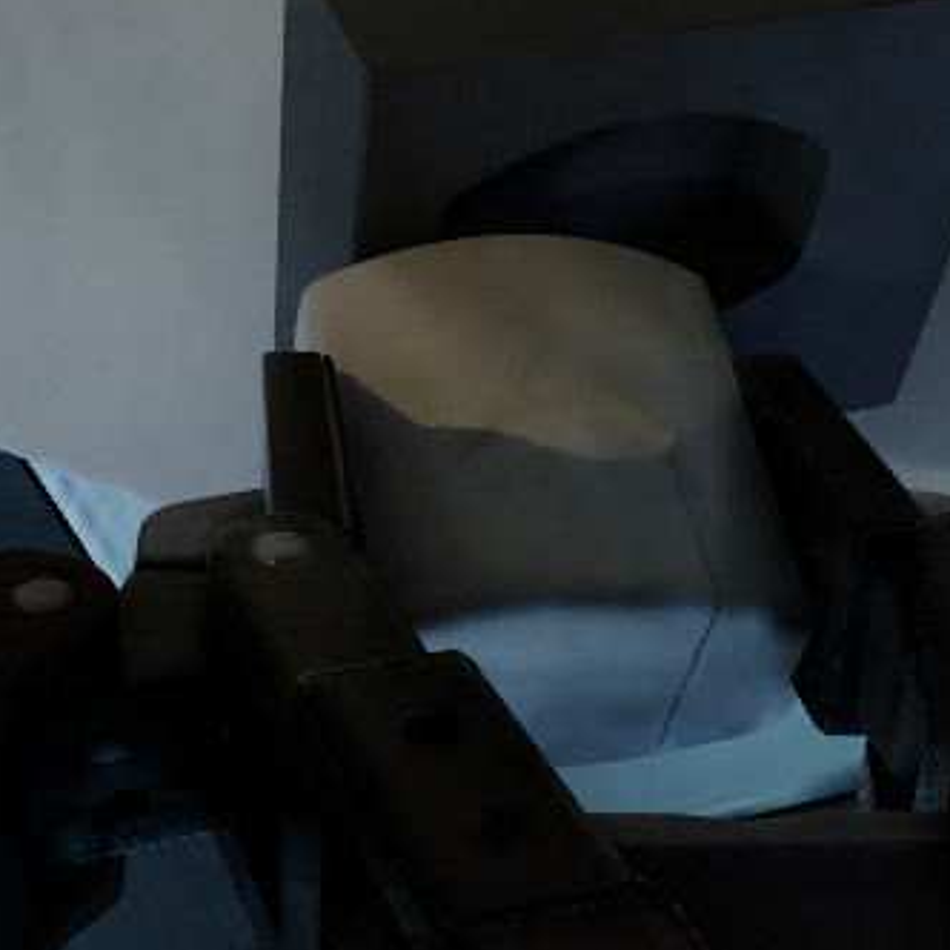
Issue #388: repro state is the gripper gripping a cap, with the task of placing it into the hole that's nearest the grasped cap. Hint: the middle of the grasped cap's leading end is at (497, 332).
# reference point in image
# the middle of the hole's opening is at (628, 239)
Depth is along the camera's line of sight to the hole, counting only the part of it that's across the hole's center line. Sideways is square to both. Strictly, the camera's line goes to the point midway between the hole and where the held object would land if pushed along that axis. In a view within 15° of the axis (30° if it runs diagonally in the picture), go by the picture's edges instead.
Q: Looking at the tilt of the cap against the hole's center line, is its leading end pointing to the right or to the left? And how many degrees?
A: right, 13.4°
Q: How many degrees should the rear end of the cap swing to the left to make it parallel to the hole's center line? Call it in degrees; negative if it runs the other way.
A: -13.4
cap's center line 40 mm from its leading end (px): (558, 641)
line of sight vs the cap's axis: 47.6°
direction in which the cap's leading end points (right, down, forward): [-0.04, -0.72, 0.69]
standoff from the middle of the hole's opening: 6 mm
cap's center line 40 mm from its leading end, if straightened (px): (654, 606)
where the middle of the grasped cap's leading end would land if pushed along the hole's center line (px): (478, 299)
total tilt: 13.5°
